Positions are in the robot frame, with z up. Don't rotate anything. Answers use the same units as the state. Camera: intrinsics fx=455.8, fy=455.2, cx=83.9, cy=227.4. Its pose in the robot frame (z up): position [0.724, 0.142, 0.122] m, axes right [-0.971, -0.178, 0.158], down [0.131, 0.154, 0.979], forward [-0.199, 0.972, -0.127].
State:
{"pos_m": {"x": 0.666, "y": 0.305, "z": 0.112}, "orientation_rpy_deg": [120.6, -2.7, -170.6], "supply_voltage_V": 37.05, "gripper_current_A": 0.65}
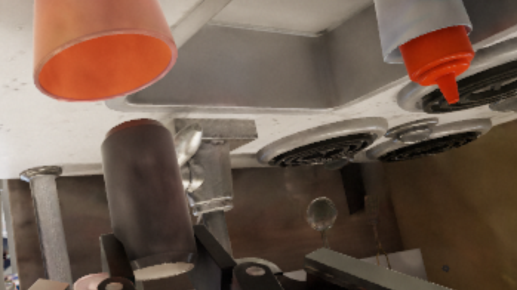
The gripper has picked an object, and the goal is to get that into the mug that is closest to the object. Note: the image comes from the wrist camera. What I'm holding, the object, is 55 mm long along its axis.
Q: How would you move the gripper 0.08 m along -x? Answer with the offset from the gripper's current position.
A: {"x": -0.080, "y": 0.000, "z": 0.000}
